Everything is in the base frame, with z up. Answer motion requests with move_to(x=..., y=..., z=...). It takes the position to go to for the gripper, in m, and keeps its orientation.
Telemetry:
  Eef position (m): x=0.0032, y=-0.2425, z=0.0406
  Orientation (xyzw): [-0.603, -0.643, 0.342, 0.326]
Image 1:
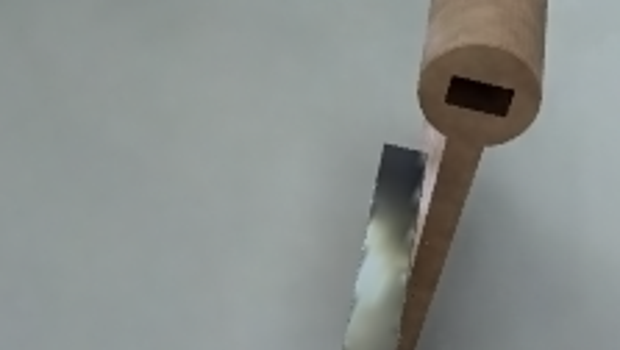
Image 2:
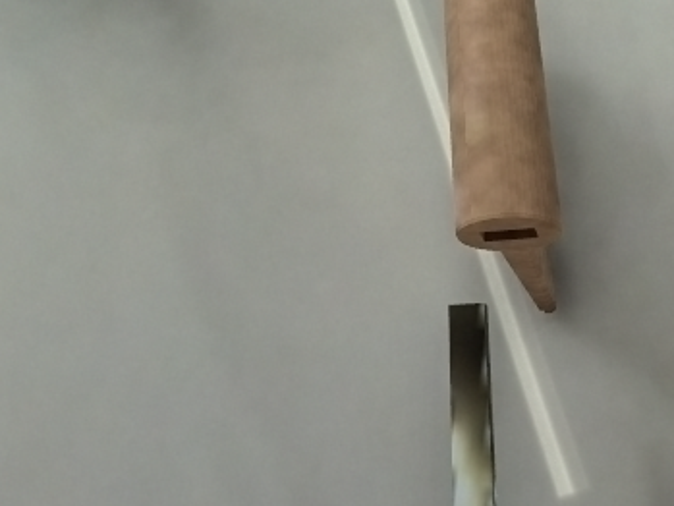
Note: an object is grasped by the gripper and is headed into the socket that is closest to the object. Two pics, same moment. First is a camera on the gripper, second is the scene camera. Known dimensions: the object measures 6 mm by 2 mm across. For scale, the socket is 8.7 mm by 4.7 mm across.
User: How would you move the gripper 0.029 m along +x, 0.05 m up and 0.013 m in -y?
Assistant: move_to(x=0.0322, y=-0.2555, z=0.0906)
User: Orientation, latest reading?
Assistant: [-0.603, -0.643, 0.342, 0.326]
